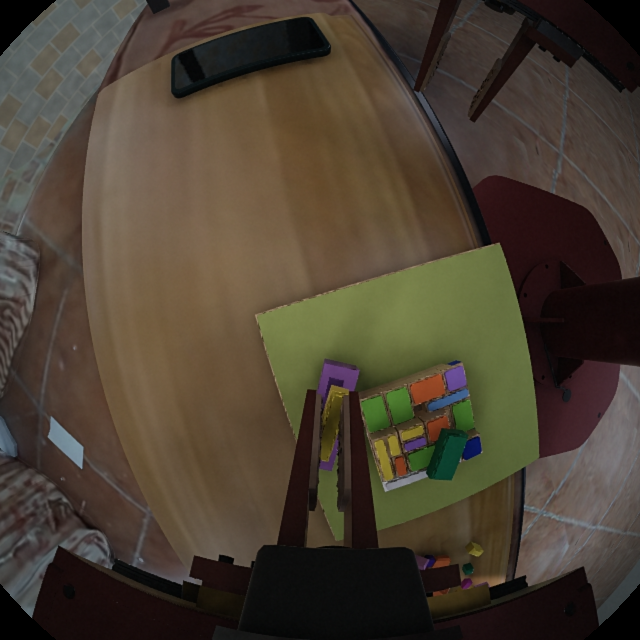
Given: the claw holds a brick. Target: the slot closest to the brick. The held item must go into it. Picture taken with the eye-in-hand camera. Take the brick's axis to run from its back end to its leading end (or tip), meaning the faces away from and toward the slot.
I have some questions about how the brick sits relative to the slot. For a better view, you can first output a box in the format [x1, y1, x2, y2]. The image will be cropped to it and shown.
[280, 330, 420, 470]
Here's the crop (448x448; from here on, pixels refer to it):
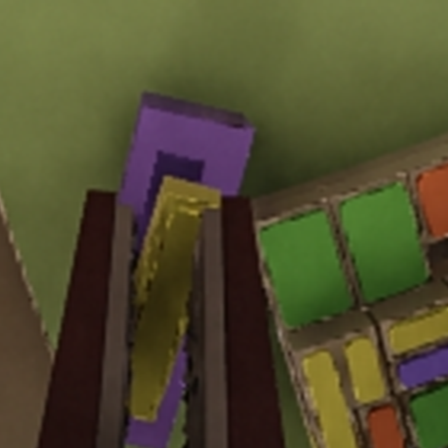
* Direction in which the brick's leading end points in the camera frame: [0.02, 0.00, 1.00]
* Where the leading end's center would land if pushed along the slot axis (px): (155, 213)
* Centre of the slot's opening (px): (160, 240)
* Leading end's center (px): (159, 288)

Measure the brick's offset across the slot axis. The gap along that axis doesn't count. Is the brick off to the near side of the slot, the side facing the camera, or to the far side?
near

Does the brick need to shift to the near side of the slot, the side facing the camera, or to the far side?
far

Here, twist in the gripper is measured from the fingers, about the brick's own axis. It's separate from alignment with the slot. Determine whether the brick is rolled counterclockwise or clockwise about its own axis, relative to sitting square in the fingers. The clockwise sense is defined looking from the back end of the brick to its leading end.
Clockwise
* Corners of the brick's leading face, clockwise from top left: (164, 175), (220, 190), (153, 392), (101, 378)
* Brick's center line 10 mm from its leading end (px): (160, 314)
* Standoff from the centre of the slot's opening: 42.9 mm
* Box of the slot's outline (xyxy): [116, 151, 205, 325]
